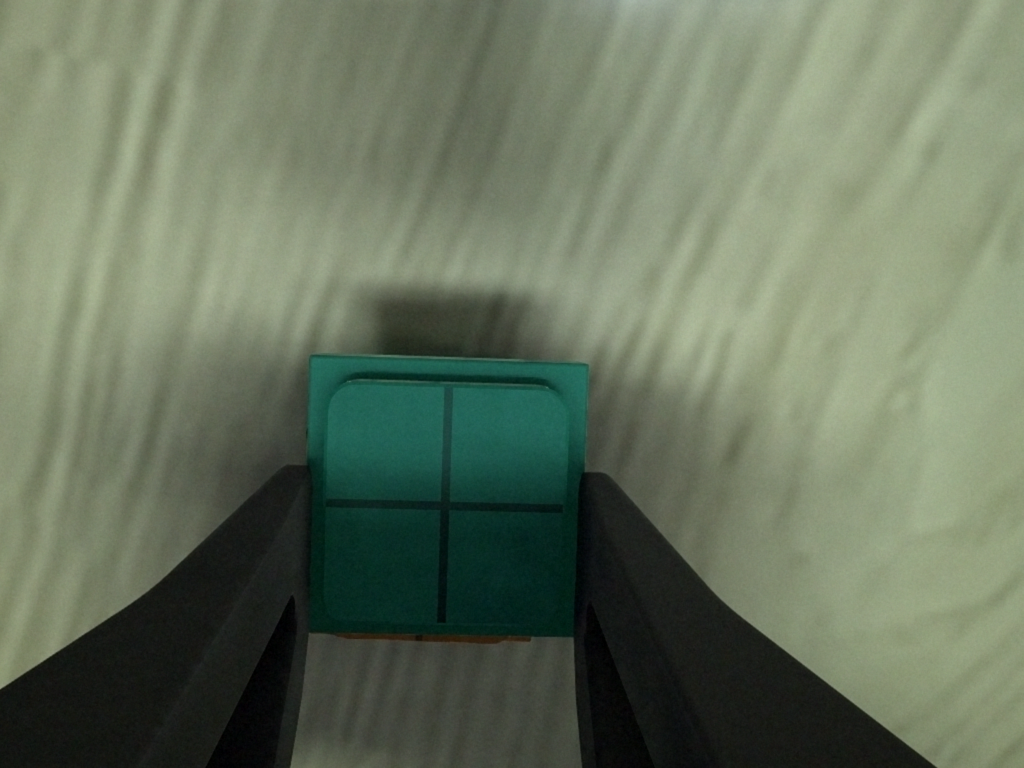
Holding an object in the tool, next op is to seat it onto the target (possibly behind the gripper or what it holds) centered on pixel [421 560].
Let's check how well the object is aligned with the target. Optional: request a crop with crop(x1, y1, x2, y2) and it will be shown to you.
crop(190, 140, 780, 730)
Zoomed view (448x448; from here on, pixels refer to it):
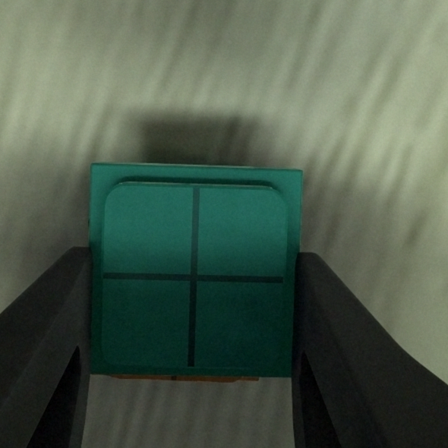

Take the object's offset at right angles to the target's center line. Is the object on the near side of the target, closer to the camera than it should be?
Yes

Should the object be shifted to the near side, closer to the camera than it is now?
No

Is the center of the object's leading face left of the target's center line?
no

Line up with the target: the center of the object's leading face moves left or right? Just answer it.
left

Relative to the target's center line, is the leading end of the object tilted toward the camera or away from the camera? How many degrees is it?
away, 19.3°
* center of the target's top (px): [175, 319]
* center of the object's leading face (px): [195, 262]
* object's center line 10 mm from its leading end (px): [194, 272]
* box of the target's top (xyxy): [97, 247, 257, 386]
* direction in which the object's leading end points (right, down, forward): [-0.05, -0.05, 1.00]
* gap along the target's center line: 5.7 mm
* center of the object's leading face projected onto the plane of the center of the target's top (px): [196, 246]
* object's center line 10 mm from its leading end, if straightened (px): [192, 294]
